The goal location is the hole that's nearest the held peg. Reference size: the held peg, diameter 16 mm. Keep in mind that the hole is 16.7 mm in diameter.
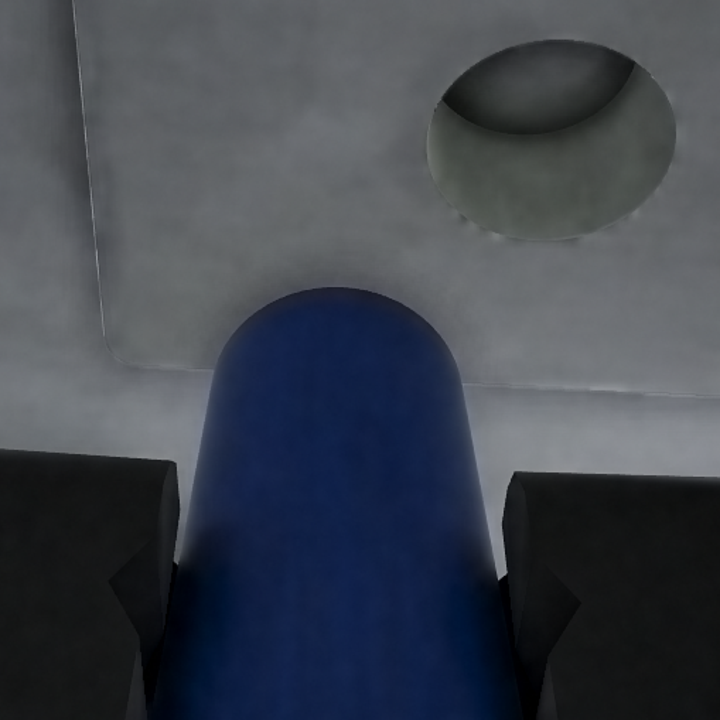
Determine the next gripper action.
Tilt the held peg's back end 3.1° left and 15.0° to the far side, pivoting on its leading end. Shift the held peg 15.2 mm right and 8.0 mm to the near side. Then slide it straight in.

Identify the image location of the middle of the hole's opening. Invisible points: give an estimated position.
(550, 146)

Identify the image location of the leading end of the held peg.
(336, 397)

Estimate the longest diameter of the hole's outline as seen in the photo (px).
248

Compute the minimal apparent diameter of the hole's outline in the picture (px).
197

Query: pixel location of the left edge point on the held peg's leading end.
(211, 406)

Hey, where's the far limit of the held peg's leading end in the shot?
(348, 506)

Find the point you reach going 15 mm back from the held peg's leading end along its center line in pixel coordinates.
(336, 553)

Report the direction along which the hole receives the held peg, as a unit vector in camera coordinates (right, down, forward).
[0.07, -0.51, 0.86]

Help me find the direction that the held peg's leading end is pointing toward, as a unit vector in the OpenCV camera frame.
[0.04, -0.27, 0.96]

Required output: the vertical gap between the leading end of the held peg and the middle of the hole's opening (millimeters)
14.8

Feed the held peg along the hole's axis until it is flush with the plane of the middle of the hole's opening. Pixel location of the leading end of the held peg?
(342, 246)
